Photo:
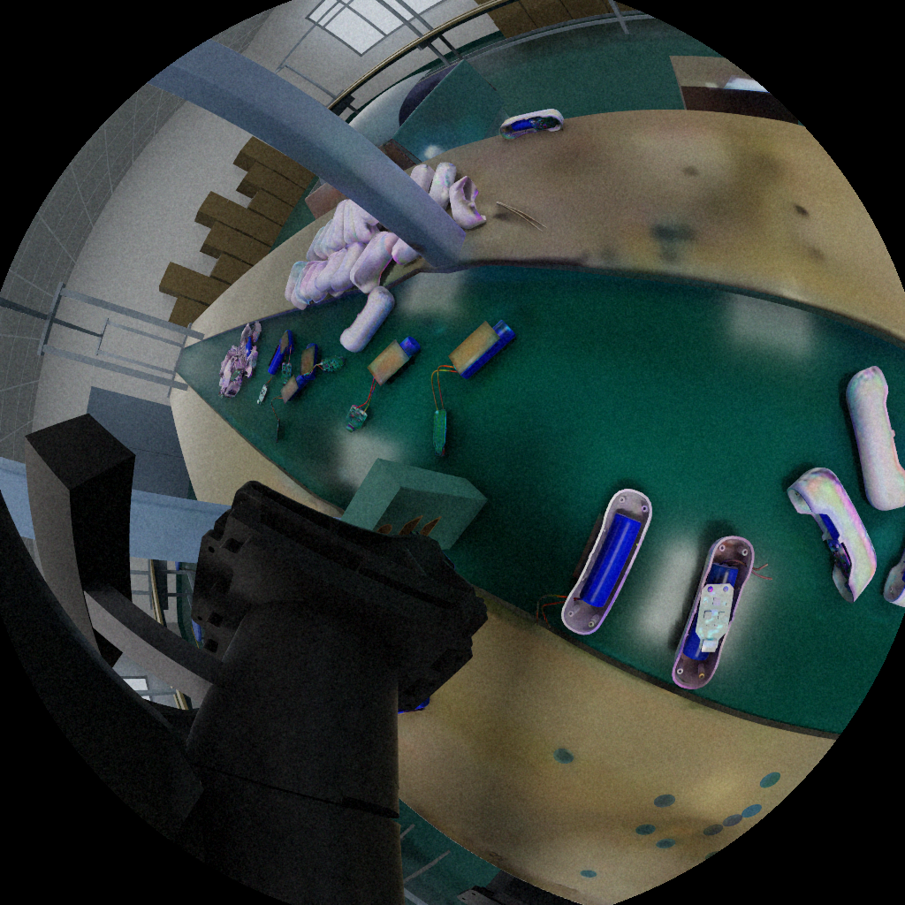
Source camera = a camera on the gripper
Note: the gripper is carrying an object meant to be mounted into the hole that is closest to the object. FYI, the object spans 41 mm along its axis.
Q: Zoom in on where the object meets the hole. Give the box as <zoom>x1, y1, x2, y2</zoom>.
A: <zoom>360, 480, 460, 580</zoom>
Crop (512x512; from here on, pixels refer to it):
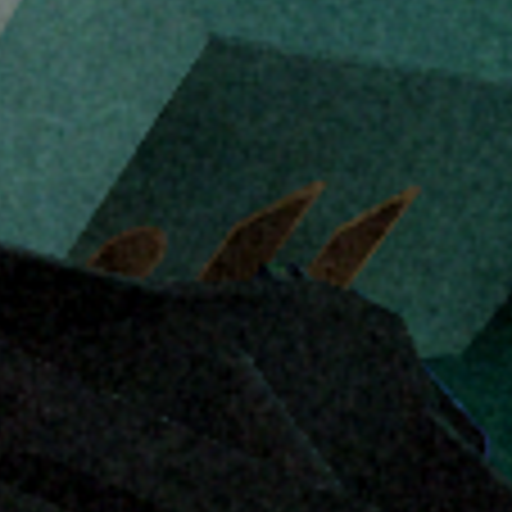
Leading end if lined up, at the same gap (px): x=258, y=289
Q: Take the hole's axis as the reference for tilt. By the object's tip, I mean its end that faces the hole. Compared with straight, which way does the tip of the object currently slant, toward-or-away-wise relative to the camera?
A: Away from the camera
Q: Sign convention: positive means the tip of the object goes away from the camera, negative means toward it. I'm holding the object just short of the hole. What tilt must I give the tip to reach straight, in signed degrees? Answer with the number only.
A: -5
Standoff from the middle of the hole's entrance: 5 mm
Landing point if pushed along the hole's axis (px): x=238, y=264
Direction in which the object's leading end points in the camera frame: [-0.60, -0.51, 0.62]
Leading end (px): x=257, y=289
